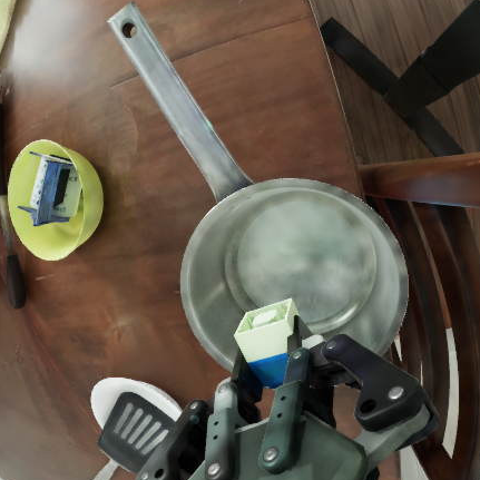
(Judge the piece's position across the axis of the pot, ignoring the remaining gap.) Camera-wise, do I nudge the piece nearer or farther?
nearer
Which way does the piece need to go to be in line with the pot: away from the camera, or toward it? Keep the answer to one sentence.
It needs to go toward the camera.
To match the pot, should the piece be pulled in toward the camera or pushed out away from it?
Pulled in
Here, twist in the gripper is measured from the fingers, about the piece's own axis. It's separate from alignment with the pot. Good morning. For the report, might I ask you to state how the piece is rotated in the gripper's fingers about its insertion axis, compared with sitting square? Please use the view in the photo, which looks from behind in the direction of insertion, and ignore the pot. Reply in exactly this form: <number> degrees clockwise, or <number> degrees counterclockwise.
11 degrees clockwise
